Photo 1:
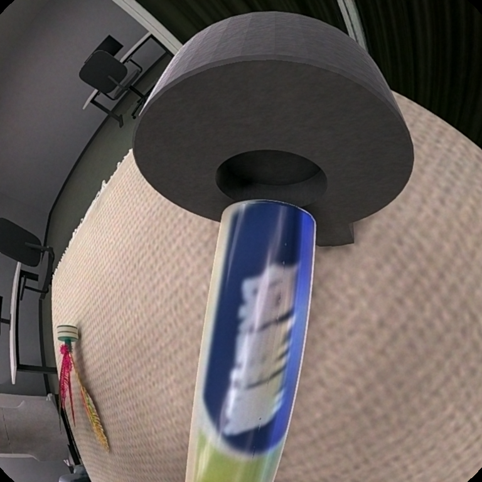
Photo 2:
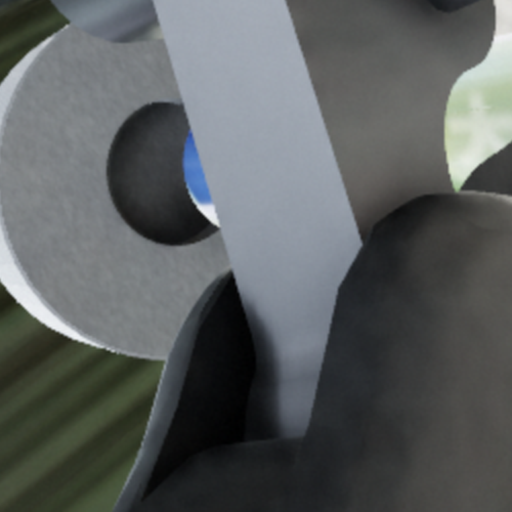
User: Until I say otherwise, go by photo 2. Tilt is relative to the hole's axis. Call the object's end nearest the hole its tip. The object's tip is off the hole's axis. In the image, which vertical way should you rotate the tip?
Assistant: Down
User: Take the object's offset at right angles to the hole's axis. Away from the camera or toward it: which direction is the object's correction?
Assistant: Toward the camera.
